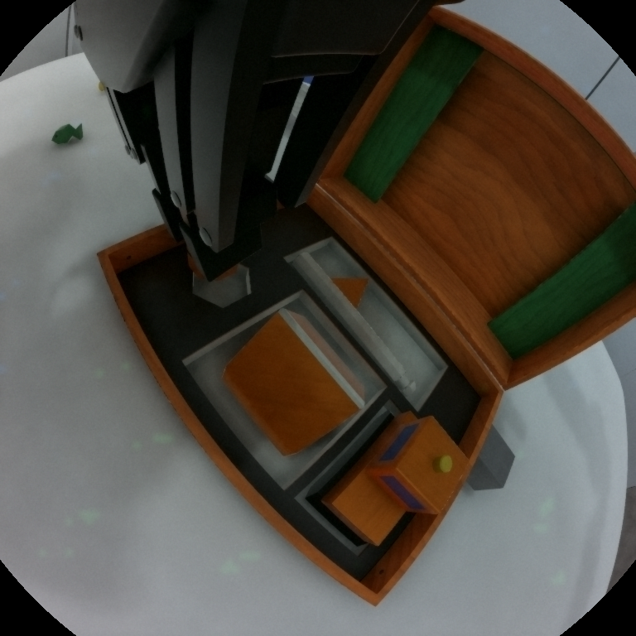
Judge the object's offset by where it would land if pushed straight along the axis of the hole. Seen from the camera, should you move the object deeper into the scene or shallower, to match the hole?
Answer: Shallower
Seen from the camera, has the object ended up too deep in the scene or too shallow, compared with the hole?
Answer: Too deep
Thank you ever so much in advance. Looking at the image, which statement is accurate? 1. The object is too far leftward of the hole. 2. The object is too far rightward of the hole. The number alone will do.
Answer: 1
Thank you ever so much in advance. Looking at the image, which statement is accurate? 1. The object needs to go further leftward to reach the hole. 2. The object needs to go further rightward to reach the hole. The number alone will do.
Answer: 2
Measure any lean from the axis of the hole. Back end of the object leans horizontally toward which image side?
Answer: Left
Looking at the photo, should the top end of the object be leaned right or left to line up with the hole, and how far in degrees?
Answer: Right, 5.0°
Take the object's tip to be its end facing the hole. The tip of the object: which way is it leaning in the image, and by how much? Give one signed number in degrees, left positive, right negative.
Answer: -5.0°
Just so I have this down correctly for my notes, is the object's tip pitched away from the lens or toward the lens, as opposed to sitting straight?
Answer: Toward
